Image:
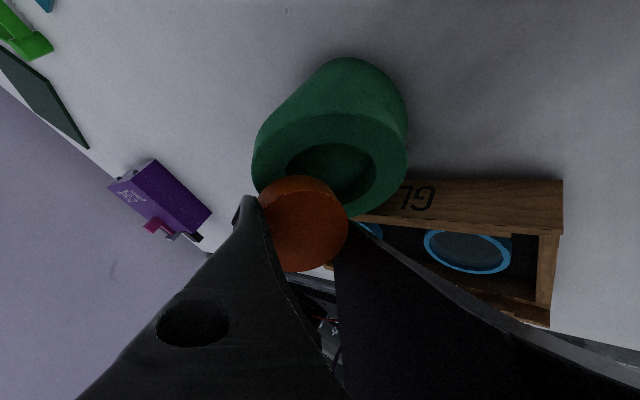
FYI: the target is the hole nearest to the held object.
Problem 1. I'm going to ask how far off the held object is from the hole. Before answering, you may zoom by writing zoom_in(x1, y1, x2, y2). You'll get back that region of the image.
zoom_in(160, 90, 420, 350)
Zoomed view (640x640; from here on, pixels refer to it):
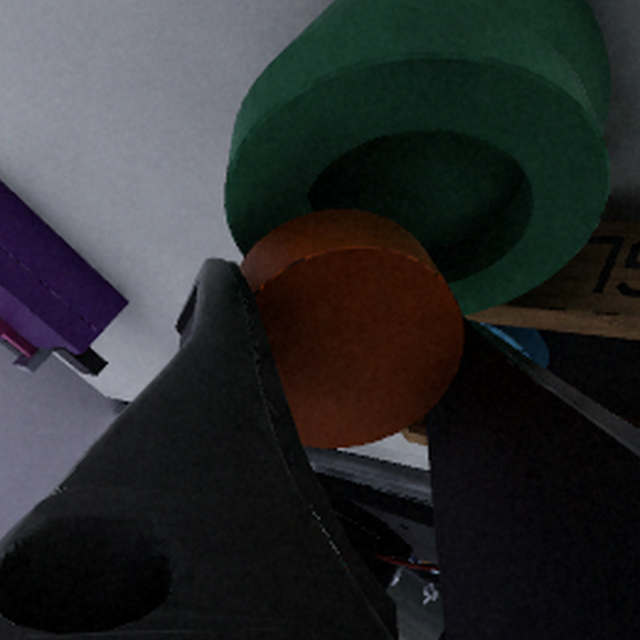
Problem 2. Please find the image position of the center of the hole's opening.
[418, 220]
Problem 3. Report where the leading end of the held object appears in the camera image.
[336, 307]
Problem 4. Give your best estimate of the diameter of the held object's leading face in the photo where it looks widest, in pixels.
212 px
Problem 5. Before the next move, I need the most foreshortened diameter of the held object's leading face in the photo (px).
182 px
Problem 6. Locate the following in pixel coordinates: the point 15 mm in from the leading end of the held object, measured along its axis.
[351, 355]
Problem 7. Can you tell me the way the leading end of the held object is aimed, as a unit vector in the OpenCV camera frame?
[-0.23, -0.44, 0.87]
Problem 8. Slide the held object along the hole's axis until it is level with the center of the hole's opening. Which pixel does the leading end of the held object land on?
[335, 268]
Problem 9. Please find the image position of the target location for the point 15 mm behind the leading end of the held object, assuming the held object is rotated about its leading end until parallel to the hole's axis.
[336, 386]
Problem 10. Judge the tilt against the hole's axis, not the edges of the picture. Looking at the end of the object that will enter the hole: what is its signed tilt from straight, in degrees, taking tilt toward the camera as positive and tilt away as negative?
-25°
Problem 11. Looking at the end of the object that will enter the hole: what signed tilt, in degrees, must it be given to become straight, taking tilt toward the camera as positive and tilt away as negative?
25°
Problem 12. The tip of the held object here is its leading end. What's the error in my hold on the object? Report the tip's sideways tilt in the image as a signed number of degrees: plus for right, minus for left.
-11°
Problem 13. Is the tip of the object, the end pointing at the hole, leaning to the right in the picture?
No
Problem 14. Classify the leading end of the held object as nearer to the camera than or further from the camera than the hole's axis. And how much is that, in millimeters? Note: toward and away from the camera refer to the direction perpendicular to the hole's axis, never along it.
Further, 12 mm
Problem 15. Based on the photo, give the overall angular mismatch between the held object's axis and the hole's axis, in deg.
27°
